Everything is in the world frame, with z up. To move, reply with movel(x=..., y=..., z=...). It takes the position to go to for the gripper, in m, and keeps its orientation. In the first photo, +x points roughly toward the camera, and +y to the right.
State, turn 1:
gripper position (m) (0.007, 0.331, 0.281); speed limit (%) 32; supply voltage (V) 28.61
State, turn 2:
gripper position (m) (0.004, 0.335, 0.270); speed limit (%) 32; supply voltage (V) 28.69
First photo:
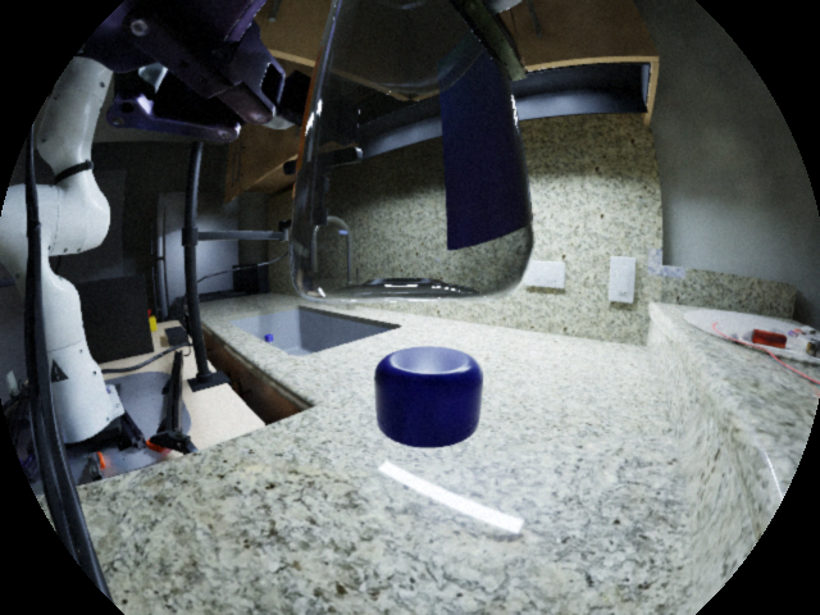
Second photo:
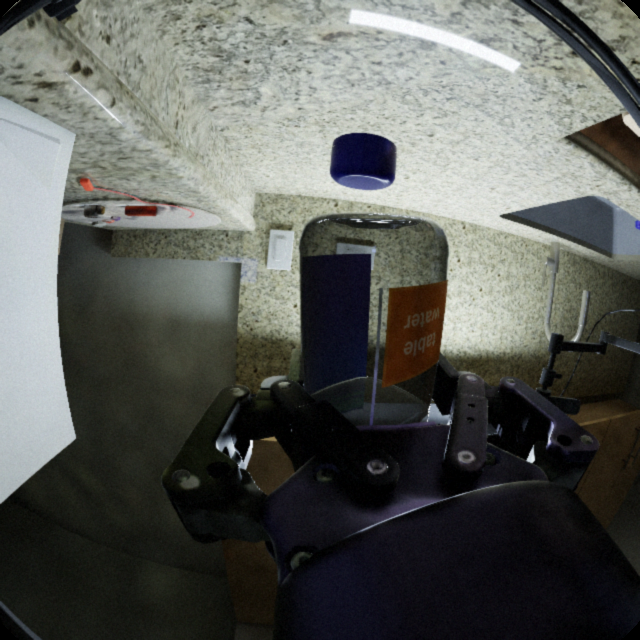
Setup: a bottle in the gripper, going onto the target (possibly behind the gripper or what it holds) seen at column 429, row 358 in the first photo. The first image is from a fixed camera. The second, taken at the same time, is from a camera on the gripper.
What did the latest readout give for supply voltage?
28.69 V
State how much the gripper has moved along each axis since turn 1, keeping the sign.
(-0.003, 0.004, -0.011)
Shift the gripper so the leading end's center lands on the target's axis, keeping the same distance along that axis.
movel(x=0.007, y=0.342, z=0.270)
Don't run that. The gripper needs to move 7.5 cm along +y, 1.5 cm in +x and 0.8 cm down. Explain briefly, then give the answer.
Now at (0.004, 0.335, 0.270)
Move by (0.015, 0.075, -0.008)
x: 0.004 + 0.015 = 0.019
y: 0.335 + 0.075 = 0.410
z: 0.270 - 0.008 = 0.262
So: movel(x=0.019, y=0.410, z=0.262)
